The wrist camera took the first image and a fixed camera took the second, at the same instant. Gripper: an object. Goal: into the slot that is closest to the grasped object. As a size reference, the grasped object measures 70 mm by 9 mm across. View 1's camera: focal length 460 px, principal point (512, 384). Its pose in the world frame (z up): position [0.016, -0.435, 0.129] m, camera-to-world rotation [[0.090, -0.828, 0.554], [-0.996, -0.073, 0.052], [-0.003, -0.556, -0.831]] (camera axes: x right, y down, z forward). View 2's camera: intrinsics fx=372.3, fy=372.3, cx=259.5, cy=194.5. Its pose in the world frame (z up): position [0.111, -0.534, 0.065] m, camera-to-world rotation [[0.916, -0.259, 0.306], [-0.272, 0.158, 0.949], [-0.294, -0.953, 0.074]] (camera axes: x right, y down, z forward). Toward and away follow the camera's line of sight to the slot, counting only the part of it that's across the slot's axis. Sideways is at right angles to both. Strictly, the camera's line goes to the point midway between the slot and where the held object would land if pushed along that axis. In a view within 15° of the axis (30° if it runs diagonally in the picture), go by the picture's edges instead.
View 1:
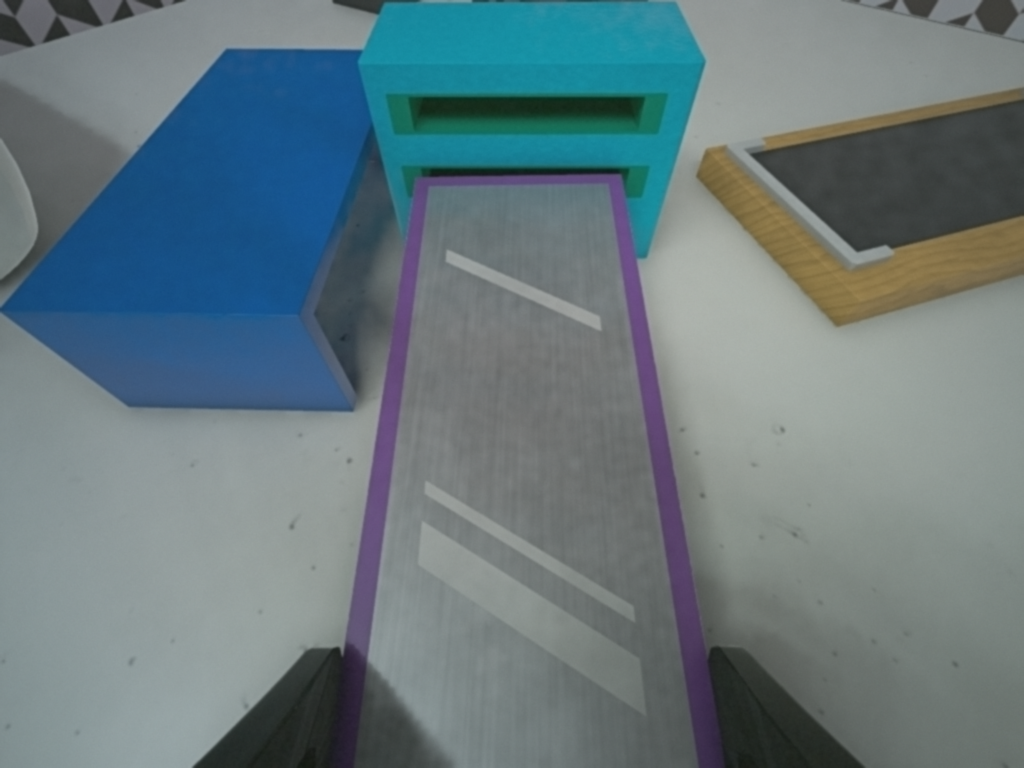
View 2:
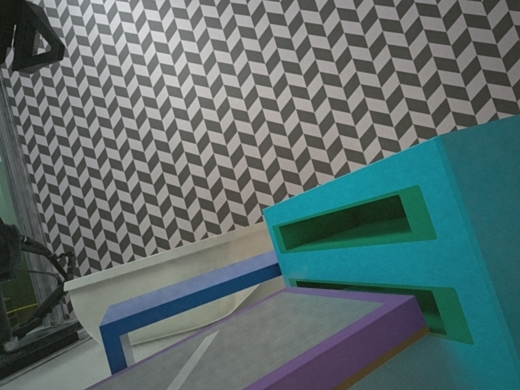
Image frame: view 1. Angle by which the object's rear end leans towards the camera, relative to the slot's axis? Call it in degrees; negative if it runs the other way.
-5
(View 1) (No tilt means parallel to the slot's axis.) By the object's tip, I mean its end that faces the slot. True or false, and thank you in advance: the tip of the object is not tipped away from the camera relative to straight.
True
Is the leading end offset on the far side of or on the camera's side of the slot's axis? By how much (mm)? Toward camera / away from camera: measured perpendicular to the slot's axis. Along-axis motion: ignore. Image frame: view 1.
0 mm
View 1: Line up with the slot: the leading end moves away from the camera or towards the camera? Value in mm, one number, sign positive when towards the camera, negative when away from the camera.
0
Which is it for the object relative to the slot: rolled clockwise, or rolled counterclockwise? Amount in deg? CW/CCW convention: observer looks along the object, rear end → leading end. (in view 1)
0 degrees
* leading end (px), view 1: (518, 186)
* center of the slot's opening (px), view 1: (524, 182)
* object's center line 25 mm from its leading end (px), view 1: (518, 238)
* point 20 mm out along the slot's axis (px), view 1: (525, 218)
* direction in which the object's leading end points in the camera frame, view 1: [0.00, -0.88, 0.48]
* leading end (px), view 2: (339, 302)
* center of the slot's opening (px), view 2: (349, 300)
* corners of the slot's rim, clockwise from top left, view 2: (295, 280), (431, 290), (447, 335), (303, 305)
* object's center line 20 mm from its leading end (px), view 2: (286, 332)
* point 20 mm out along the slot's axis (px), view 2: (294, 324)
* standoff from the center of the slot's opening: 2 mm
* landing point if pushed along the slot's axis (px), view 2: (345, 300)
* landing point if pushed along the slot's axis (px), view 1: (518, 182)
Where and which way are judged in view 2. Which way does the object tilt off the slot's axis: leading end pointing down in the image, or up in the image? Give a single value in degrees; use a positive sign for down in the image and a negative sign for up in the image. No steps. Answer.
-5
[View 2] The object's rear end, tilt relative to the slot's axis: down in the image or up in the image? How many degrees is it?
5 degrees down
